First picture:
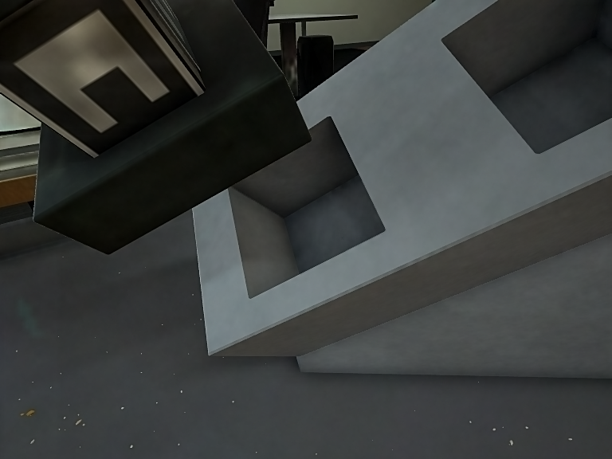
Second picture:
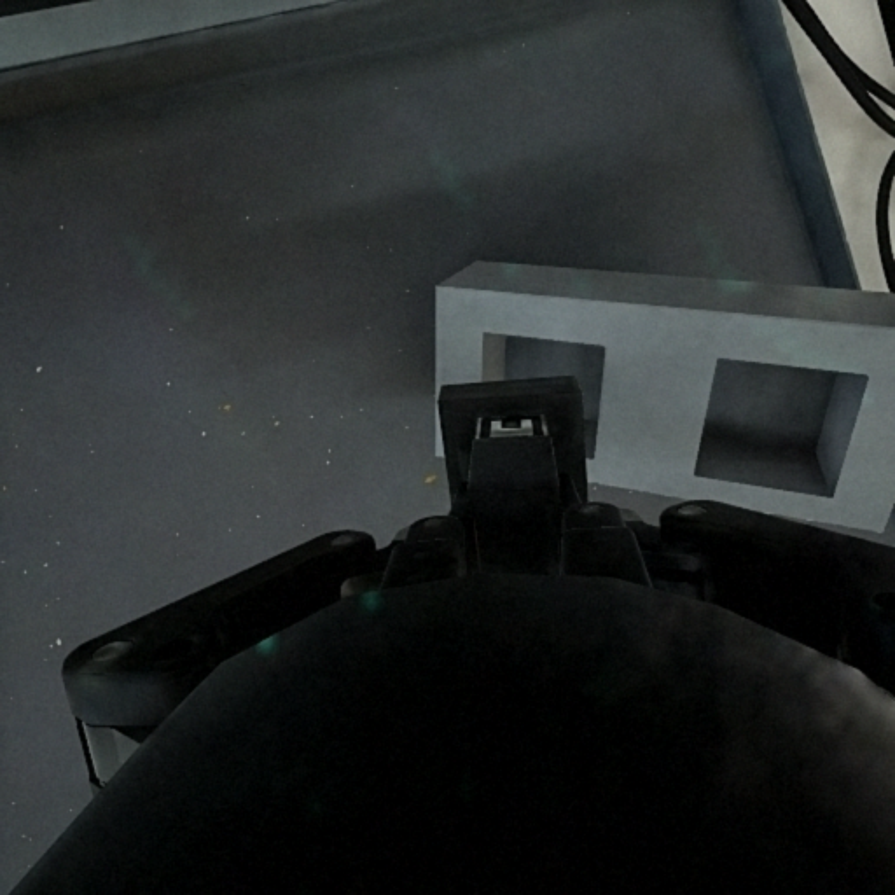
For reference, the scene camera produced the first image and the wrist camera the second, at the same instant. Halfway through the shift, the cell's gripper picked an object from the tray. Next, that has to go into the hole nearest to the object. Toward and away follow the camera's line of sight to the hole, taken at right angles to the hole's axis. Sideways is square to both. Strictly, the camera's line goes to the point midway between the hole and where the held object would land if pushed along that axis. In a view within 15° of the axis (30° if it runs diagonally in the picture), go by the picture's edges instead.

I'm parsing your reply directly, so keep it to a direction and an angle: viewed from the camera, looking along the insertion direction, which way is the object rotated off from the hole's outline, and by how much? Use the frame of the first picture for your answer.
counterclockwise 8°

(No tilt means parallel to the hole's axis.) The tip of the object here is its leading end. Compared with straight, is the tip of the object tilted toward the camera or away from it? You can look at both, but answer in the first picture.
The tip is tilted 6° away from the camera.

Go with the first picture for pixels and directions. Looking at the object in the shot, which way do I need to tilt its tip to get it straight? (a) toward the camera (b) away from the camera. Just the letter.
a

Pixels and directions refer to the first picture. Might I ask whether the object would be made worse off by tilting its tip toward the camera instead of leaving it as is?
No

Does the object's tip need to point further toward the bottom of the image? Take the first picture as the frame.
No
